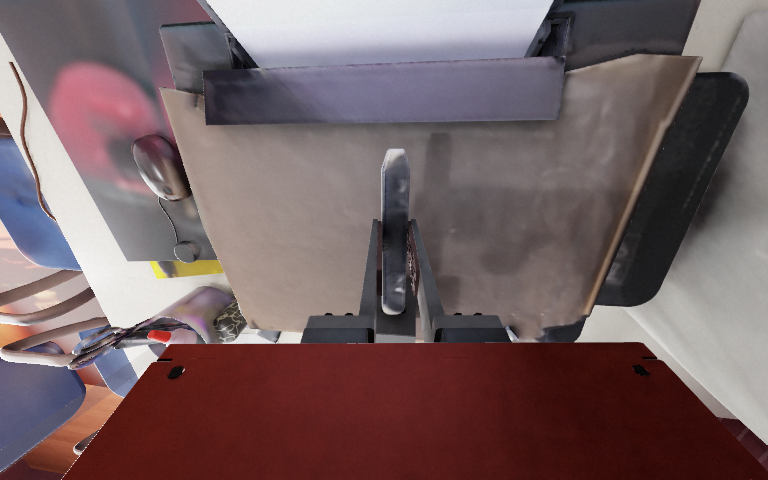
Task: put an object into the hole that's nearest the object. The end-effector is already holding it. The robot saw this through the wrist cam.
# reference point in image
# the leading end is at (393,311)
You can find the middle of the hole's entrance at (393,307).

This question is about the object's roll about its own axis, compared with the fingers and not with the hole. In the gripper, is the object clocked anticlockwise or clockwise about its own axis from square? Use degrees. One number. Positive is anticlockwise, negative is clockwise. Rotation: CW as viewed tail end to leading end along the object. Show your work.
Across its leading end, its midline runs from (385,312) to (400,311)
Square in the fingers, that would run from (385,311) to (400,311)
So it's rolled about 1° anticlockwise
Answer: 1

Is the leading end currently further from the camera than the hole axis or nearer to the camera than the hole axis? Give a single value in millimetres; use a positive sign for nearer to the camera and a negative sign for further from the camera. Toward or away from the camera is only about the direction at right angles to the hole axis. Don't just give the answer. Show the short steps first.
Leading end at (393,311), hole at (393,307)
Gap along the axis ≈ 2.6 mm
Pushed straight in, it lands at (393,314)
Its miss has a component of 6.7 px nearer to the camera
Scale that way ≈ 0.79 px/mm
Offset = 6.7 / 0.79 = 8.5 mm
Answer: 8.5

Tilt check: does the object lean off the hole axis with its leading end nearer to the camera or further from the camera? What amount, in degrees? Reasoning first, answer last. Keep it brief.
Leading end at (393,311)
50 mm back along its center line: (394,256)
If it were straight, that would be at (392,256)
The difference has a component of 0.1 px nearer to the camera
At about 0.64 px/mm, that's 0.1 / 0.64 = 0.2 mm
Its tail end leans asin(0.2 / 50) = 0° that way
Answer: 0°

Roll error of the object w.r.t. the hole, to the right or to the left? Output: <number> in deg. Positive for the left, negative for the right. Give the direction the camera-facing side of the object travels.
-8

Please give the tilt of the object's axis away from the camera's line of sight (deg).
51°

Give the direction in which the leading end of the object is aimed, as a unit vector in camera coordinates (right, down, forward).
[0.00, 0.91, 0.41]
